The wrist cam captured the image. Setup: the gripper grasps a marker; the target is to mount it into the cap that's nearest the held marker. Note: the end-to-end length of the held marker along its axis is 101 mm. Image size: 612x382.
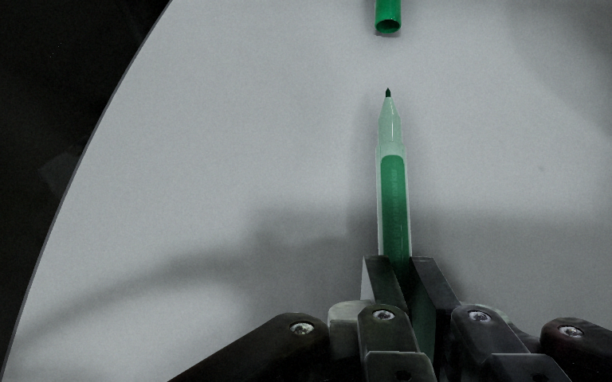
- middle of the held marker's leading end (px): (387, 87)
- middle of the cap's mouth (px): (387, 26)
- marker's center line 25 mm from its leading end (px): (390, 148)
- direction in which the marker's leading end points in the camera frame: [0.02, -0.91, 0.41]
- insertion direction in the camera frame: [0.04, -0.96, 0.29]
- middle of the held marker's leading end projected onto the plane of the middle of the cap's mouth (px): (387, 15)
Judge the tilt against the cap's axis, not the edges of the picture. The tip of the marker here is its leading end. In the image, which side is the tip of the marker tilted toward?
Left
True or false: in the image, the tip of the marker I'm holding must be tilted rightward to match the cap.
True
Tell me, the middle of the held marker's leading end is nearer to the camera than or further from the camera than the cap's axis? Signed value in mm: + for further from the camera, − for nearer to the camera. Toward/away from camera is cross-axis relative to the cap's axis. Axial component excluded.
-7.1
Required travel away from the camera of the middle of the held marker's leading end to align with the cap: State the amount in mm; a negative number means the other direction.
7.1
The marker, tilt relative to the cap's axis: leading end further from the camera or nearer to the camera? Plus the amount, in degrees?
7° further
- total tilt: 7°
